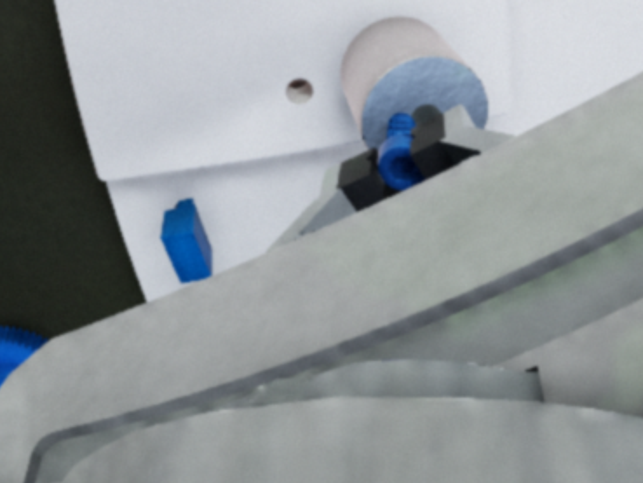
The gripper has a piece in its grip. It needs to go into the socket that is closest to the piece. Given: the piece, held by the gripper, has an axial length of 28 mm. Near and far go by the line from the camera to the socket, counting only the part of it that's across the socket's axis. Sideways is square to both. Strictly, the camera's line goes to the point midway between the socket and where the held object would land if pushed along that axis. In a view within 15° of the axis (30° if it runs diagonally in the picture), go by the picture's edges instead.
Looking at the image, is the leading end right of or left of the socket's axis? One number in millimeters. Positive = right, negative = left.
-7.1

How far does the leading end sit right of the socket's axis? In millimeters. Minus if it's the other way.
-7.1

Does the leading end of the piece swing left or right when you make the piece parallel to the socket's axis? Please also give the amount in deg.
Left, 10°

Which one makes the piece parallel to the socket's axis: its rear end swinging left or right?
Right

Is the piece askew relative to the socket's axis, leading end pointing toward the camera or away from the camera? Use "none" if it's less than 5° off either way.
Away

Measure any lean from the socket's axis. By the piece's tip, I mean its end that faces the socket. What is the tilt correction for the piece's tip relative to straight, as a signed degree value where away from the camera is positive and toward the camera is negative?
-8°

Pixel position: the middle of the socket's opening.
(426, 118)

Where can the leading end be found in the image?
(401, 125)

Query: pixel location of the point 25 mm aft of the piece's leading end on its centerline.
(402, 164)

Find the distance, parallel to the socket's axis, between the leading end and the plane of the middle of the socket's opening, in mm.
1.1 mm

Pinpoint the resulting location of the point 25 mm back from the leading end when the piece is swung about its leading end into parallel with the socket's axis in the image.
(424, 166)

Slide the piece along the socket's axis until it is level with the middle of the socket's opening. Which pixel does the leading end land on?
(400, 123)

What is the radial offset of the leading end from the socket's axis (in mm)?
7.6 mm
